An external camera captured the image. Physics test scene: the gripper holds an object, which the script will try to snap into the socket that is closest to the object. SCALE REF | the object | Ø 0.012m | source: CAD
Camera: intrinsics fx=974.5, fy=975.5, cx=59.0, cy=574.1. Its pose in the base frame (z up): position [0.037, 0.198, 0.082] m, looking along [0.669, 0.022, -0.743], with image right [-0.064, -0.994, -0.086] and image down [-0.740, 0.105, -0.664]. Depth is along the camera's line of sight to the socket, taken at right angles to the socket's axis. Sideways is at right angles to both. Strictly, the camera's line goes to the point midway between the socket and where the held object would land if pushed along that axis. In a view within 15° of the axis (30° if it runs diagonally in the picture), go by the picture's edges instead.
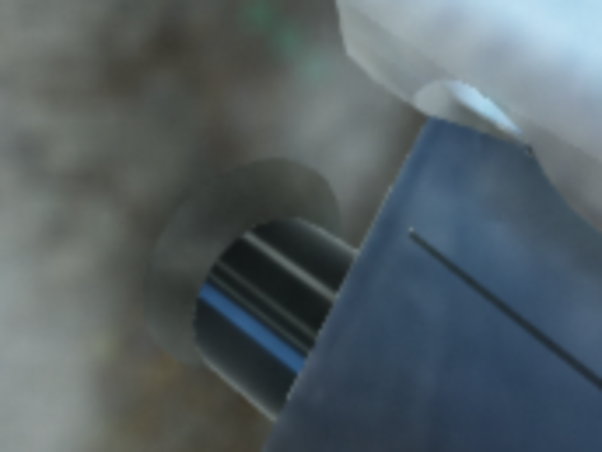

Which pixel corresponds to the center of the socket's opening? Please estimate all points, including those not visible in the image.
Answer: (243, 270)
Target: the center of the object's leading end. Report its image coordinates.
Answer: (260, 297)
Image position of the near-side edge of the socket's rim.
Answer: (180, 207)
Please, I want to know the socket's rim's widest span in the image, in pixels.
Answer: 236
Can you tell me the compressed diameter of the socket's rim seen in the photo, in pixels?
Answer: 165
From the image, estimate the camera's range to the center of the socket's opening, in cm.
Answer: 7.8 cm
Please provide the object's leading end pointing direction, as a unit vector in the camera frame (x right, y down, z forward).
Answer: [-0.45, -0.61, 0.66]
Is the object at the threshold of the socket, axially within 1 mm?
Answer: no
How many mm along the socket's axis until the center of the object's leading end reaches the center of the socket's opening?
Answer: 3.4 mm
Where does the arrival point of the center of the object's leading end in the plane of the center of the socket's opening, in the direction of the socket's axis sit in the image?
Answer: (237, 275)
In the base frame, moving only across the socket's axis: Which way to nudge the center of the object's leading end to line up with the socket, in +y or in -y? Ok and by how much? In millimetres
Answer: 0.5 mm -y
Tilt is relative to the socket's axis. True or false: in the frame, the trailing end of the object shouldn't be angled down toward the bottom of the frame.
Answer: False
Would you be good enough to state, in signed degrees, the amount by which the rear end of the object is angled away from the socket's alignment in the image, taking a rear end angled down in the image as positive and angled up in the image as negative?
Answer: -6°
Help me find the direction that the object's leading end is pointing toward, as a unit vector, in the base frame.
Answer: [0.92, 0.40, -0.05]
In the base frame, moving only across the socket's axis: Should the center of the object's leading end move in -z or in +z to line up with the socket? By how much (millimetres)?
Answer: 0.3 mm +z
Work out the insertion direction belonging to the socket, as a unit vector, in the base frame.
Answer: [0.95, 0.30, 0.00]
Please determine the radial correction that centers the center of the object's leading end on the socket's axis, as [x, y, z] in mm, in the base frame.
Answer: [0.1, -0.5, 0.3]
